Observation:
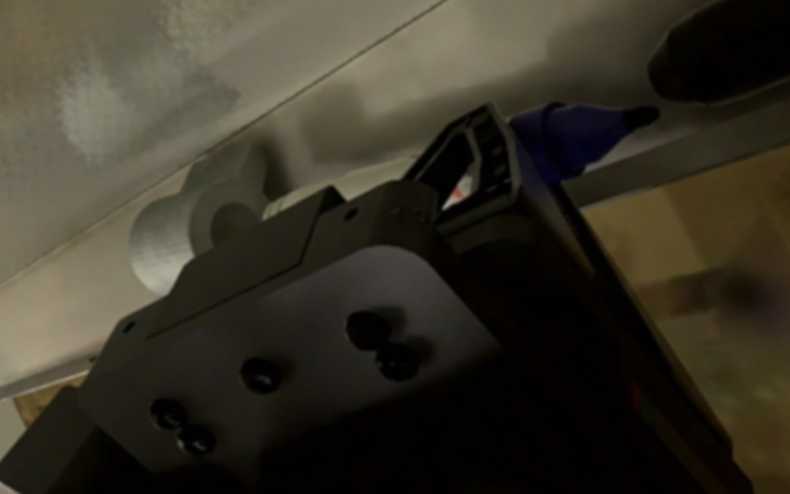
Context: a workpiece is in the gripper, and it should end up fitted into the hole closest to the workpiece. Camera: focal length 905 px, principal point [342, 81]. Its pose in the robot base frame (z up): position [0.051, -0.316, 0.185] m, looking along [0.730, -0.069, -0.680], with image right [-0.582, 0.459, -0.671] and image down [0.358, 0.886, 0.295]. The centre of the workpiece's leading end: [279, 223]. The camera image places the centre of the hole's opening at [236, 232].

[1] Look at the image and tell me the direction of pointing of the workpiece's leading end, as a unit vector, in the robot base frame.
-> [0.99, -0.09, 0.05]
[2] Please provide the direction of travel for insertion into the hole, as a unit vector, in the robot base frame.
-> [0.99, -0.13, 0.00]
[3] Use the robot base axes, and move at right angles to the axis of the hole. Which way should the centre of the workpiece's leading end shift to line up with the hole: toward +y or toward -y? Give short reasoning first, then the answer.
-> Move toward the bottom of the picture ≈ -0.1 mm, along [0.12, 0.96, 0.23]
Move further from the camera ≈ -4.9 mm, along [0.03, 0.23, -0.97]
y: -0.1 × 0.96 + -4.9 × 0.23 = -1.2 mm
Answer: -y
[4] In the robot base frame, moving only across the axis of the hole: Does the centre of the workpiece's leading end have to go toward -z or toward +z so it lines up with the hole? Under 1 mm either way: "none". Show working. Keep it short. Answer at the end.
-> Move toward the bottom of the picture ≈ -0.1 mm, along [0.12, 0.96, 0.23]
Move further from the camera ≈ -4.9 mm, along [0.03, 0.23, -0.97]
z: -0.1 × 0.23 + -4.9 × -0.97 = 4.7 mm
Answer: +z
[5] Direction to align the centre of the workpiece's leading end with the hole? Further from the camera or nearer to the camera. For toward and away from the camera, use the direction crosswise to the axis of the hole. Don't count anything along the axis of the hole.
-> nearer
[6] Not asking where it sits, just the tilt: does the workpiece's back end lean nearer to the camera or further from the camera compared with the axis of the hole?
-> further
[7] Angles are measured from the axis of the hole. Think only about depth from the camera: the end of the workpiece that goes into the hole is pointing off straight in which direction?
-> Toward the camera
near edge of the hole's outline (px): [211, 238]
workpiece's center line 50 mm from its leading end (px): [394, 188]
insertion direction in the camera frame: [-0.64, 0.24, 0.73]
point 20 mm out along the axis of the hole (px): [273, 224]
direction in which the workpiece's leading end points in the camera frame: [-0.65, 0.29, 0.70]
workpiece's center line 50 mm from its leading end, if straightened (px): [391, 198]
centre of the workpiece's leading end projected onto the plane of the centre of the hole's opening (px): [249, 229]
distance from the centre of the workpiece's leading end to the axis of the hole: 4.9 mm
